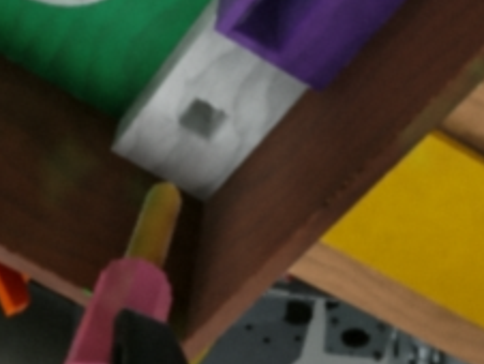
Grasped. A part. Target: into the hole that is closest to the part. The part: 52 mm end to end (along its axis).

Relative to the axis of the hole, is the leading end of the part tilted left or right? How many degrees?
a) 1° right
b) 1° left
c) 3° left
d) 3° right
d
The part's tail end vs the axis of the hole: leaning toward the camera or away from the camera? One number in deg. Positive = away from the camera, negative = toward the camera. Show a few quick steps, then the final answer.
Leading end at (167, 189)
30 mm back along its center line: (134, 291)
If it were straight, that would be at (139, 325)
The difference has a component of 28.1 px toward the camera
At about 4.29 px/mm, that's 28.1 / 4.29 = 6.6 mm
Its tail end leans asin(6.6 / 30) = 13° that way, so its leading end points away from the camera
Final answer: -13
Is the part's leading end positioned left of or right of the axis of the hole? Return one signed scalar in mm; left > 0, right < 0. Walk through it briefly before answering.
Leading end at (167, 189), hole at (203, 119)
Gap along the axis ≈ 21.9 mm
Pushed straight in, it lands at (182, 116)
Its miss has a component of 21.4 px left
Scale that way ≈ 4.69 px/mm
Offset = 21.4 / 4.69 = 4.6 mm
Final answer: 4.6
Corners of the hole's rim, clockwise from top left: (197, 98), (230, 117), (209, 141), (177, 122)
